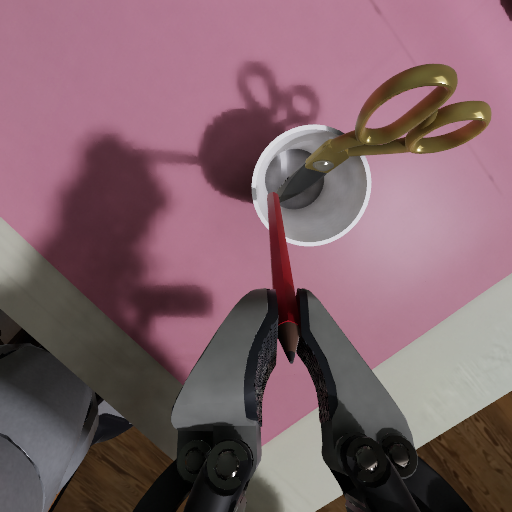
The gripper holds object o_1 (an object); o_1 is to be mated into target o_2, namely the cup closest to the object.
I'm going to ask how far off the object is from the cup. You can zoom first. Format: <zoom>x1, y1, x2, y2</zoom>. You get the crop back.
<zoom>160, 50, 440, 330</zoom>
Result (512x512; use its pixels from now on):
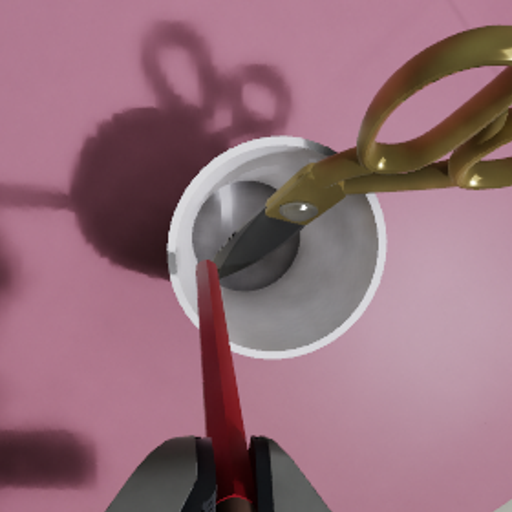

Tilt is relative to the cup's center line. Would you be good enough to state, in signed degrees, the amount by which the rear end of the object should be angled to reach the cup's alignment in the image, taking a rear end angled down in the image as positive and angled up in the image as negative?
-9.5°

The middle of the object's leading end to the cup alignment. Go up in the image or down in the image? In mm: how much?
5.7 mm up

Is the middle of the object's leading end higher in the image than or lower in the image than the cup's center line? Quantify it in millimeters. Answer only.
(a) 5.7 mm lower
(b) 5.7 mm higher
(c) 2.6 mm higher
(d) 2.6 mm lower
a
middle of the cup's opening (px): [276, 252]
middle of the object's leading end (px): [206, 270]
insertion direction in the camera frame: [0.00, -0.28, 0.96]

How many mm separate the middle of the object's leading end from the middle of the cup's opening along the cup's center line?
Can't tell exactly when looking along the axis: probably 0 to 15 mm. A look from the side would settle it.
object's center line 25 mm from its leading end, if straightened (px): [209, 279]
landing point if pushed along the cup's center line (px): [205, 267]
